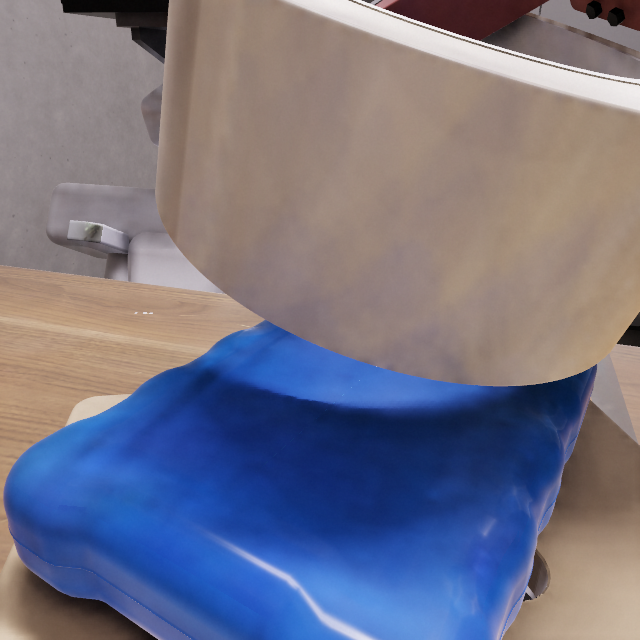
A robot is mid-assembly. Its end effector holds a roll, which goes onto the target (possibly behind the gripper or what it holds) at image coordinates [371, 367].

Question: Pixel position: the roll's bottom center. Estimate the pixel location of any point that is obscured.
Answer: (396, 222)
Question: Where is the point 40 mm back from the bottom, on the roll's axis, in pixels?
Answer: (455, 58)
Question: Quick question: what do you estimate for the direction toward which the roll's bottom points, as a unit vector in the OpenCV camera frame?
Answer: [-0.24, 0.78, 0.59]
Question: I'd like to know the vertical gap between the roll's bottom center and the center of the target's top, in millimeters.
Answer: 26.6 mm
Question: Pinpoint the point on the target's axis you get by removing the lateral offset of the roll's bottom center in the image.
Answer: (378, 256)
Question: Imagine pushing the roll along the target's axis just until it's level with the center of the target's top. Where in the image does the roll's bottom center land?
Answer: (389, 317)
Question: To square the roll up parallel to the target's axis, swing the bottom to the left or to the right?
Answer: Right
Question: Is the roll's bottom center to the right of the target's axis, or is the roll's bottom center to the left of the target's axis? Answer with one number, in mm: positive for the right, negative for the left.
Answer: 3.7
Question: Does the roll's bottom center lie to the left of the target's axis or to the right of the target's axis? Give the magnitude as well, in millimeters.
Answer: Right, 3.7 mm
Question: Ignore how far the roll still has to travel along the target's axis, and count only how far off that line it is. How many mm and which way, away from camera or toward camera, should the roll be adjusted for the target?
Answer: 29.1 mm toward the camera.
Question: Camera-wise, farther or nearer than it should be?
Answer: Farther
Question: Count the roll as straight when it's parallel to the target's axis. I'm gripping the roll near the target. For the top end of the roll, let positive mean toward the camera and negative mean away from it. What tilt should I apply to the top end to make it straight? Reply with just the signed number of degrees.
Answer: -11
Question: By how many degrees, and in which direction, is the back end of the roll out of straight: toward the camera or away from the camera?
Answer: 11°, toward the camera
